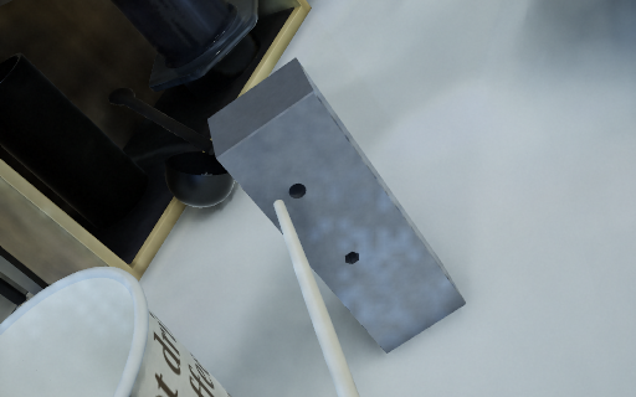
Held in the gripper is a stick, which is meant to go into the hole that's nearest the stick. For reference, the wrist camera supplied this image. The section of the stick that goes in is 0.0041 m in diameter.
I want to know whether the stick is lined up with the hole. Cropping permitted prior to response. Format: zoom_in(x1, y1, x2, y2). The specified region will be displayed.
zoom_in(210, 140, 340, 270)
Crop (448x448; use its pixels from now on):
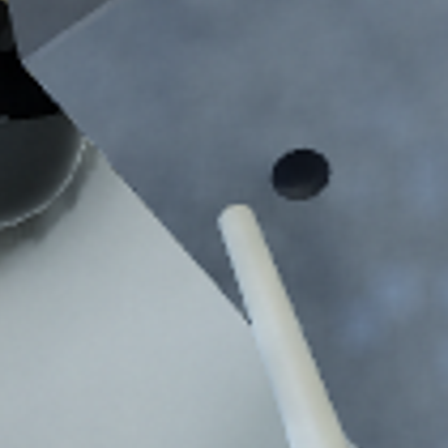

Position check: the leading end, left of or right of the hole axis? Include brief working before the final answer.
Leading end at [235, 214], hole at [300, 174]
Gap along the axis ≈ 2.9 mm
Pushed straight in, it lands at [229, 198]
Its miss has a component of 75.1 px left
Scale that way ≈ 10.68 px/mm
Offset = 75.1 / 10.68 = 7.0 mm
=> left

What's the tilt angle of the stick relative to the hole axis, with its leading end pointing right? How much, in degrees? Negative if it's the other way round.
-1

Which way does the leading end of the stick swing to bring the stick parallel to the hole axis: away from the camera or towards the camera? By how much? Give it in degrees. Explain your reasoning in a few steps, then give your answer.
If it were straight, the stick would be seen about 33° from end-on
It's seen about 48° from end-on
Its back end leans 48 - 33 = 15° away from the camera, so its leading end points towards the camera
=> away, 15°
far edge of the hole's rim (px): [309, 199]
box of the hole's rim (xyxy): [270, 148, 330, 201]
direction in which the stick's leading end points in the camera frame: [-0.29, -0.70, 0.66]
